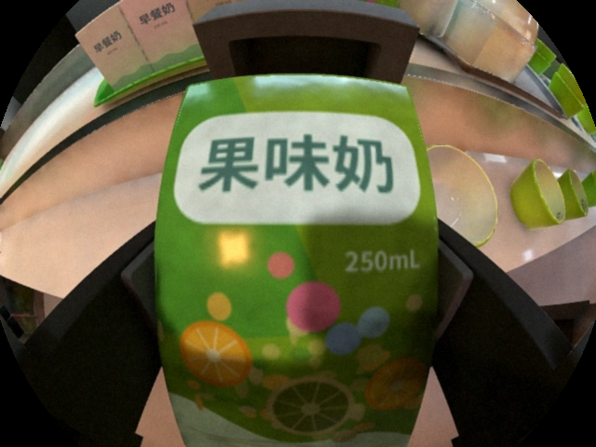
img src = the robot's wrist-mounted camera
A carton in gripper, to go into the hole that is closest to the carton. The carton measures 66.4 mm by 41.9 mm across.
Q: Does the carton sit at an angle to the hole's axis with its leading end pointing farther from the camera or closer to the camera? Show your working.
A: If it were straight, the carton would be seen about 44° from end-on
It's seen about 52° from end-on
Its rear end leans 52 - 44 = 8° farther from the camera, so its leading end points closer to the camera
Answer: closer

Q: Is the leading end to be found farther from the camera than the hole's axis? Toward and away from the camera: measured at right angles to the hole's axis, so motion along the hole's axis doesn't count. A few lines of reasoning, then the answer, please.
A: Leading end at [297, 114], hole at [303, 74]
Gap along the axis ≈ 36.5 mm
Pushed straight in, it lands at [305, 64]
Its miss has a component of 10.6 px closer to the camera
Scale that way ≈ 1.69 px/mm
Offset = 10.6 / 1.69 = 6.3 mm
Answer: no

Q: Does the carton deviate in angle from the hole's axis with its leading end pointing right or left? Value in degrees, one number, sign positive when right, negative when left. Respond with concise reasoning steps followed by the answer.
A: Leading end at [297, 114]
50 mm back along its center line: [296, 265]
If it were straight, that would be at [277, 263]
The difference has a component of 19.7 px right
At about 3.75 px/mm, that's 19.7 / 3.75 = 5.3 mm
Its rear end leans asin(5.3 / 50) = 6° that way, so its leading end points left
Answer: -6

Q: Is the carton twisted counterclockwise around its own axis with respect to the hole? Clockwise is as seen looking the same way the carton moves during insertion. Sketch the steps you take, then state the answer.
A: Across its leading end, its midline runs from [208, 120] to [386, 121]
Matched to the hole, that would run from [210, 122] to [387, 118]
So it's rolled about 3° clockwise
Answer: no

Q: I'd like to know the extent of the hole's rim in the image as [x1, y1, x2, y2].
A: [226, 41, 383, 112]

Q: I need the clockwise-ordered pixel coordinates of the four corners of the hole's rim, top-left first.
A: [226, 41], [383, 44], [365, 112], [245, 106]

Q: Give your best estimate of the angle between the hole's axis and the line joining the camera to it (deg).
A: 33

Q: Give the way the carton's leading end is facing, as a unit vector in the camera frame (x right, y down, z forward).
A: [0.01, -0.99, 0.15]
